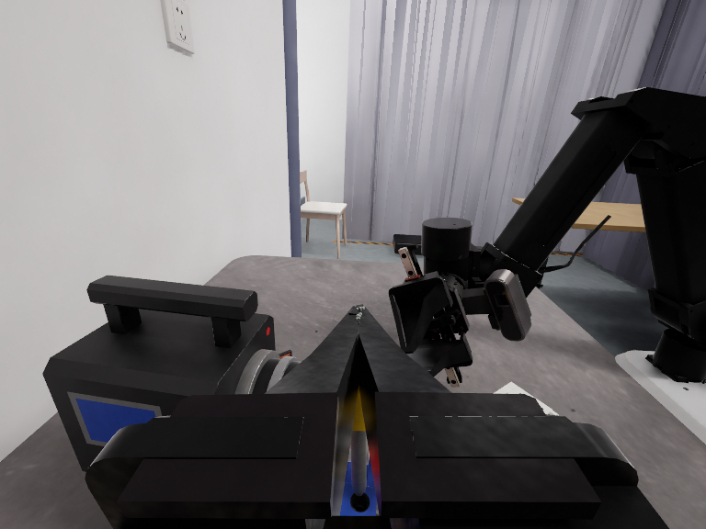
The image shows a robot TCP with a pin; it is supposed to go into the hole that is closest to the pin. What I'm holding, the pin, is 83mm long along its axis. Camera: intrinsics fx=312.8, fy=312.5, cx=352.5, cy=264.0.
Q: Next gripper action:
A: Tilt the pin's rear end 3 deg to the right and 2 deg further from the camera, pivoting on its bottom. Move the pin 1 mm to the right and 4 mm nearer to the camera. Then push it straight in.
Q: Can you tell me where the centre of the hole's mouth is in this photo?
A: [360, 501]
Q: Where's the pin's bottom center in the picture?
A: [359, 491]
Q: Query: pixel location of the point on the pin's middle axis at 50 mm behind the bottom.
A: [358, 418]
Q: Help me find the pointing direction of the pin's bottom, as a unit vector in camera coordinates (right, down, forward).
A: [0.02, 0.91, 0.41]
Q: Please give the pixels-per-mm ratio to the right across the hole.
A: 2.1
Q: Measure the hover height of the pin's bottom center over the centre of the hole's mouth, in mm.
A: 1 mm
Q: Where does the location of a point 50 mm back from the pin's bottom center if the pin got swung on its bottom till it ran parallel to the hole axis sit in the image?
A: [364, 414]
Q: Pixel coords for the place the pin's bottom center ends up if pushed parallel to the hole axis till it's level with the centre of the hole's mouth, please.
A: [359, 493]
